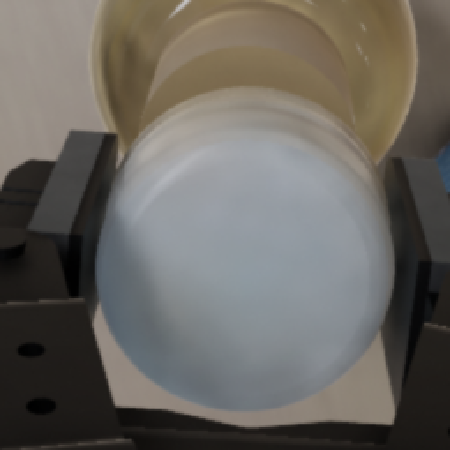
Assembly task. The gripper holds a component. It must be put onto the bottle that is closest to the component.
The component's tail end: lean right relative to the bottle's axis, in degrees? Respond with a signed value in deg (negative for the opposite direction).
0
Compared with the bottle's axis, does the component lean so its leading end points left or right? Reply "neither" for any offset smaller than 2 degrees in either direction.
neither
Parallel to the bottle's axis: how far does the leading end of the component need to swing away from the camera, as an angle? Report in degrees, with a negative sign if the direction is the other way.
-5
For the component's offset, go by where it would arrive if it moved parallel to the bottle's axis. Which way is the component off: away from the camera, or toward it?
away
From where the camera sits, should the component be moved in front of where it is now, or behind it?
in front
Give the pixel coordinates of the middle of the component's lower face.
(247, 222)
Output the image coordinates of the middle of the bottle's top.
(247, 150)
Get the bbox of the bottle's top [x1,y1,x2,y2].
[136, 45, 357, 250]
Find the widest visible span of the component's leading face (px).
282 px
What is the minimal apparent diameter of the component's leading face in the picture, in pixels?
267 px
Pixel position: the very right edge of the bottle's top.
(358, 157)
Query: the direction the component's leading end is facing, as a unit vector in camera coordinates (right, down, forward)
[-0.05, -0.17, 0.98]
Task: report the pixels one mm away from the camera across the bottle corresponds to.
5.8
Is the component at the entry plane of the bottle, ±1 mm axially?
No
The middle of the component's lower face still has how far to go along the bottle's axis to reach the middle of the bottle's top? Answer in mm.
19.5 mm
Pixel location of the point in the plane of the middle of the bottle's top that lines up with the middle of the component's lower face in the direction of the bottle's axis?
(251, 169)
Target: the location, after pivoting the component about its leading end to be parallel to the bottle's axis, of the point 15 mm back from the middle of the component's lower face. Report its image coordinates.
(244, 271)
